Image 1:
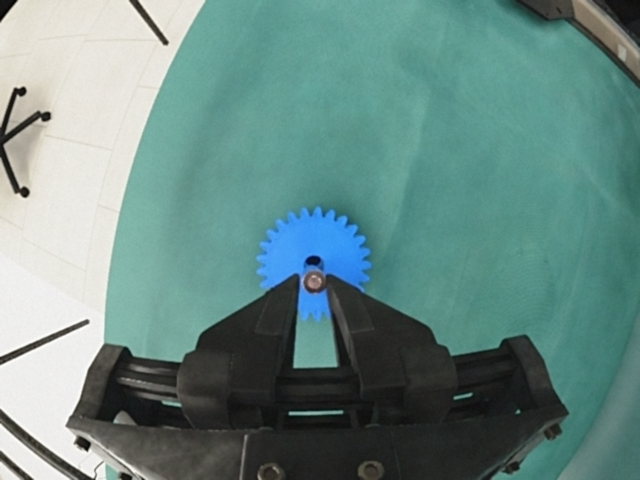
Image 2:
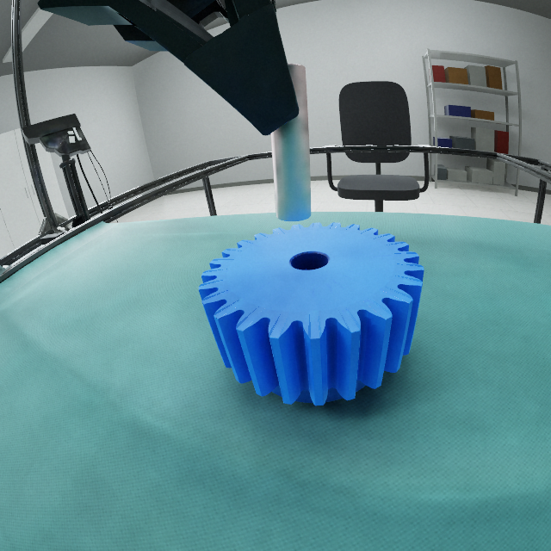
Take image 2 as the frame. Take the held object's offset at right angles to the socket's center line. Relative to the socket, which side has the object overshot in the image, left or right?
Left
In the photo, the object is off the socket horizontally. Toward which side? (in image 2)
The left side
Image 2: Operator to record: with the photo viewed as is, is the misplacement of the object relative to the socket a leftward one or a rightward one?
Leftward
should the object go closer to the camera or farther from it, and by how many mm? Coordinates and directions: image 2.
closer to the camera, 2.0 mm
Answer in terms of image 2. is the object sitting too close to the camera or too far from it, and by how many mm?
too far from the camera, 2.0 mm
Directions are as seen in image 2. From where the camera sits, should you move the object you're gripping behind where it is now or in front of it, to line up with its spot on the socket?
In front
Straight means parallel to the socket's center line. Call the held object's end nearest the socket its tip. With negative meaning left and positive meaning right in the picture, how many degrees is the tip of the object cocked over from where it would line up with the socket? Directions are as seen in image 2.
-5°
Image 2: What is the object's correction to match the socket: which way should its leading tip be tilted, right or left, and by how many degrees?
Right, 5 degrees
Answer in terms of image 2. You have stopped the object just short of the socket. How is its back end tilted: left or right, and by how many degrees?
Right, 5°
